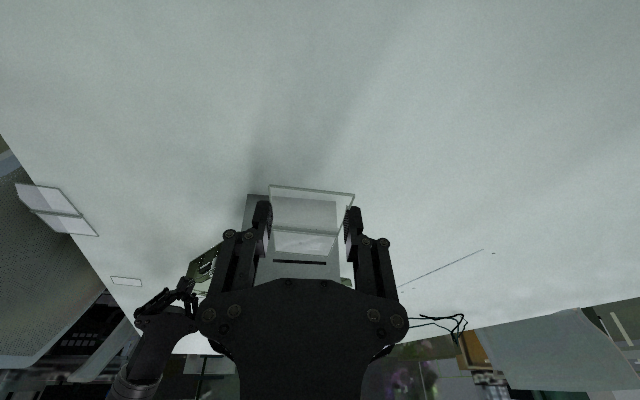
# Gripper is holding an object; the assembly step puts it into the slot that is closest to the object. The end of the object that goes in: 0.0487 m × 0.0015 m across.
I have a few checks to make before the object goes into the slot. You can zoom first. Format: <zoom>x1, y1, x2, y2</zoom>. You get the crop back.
<zoom>210, 120, 380, 290</zoom>
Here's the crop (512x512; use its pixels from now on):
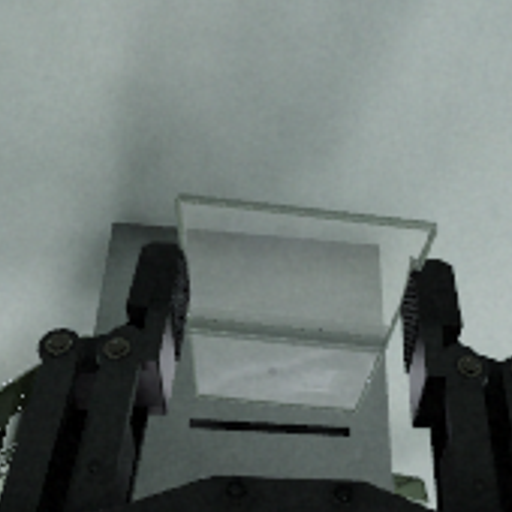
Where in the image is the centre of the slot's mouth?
(270, 427)
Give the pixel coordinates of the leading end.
(277, 403)
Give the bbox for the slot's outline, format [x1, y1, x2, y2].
[188, 418, 349, 436]
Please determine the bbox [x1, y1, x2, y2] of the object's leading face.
[195, 392, 357, 413]
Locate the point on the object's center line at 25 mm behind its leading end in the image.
(281, 373)
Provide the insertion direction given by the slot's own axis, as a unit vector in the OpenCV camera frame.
[-0.17, 0.56, 0.81]
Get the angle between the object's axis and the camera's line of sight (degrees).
19°
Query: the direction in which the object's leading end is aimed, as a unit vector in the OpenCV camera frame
[-0.11, 0.50, 0.86]
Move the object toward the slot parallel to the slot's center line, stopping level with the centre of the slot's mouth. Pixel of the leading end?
(272, 420)
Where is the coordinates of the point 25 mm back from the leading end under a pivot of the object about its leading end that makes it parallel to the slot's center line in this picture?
(287, 366)
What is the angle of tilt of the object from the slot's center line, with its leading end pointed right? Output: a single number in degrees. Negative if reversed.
2
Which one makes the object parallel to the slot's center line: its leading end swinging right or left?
Left
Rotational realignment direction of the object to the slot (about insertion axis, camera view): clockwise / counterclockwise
counterclockwise
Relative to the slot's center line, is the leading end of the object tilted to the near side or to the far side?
Far side
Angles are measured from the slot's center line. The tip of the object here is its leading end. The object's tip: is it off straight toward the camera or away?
Away, by 5°.
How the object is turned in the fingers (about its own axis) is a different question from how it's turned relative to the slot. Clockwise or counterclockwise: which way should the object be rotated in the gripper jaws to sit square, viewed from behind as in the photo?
Counterclockwise
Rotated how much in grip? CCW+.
-2°
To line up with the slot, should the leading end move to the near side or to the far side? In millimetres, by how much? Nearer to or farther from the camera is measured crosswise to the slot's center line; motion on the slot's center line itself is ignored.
Near side, 2.5 mm
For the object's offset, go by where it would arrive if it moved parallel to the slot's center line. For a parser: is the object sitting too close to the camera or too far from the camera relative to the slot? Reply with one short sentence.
It is too far from the camera.
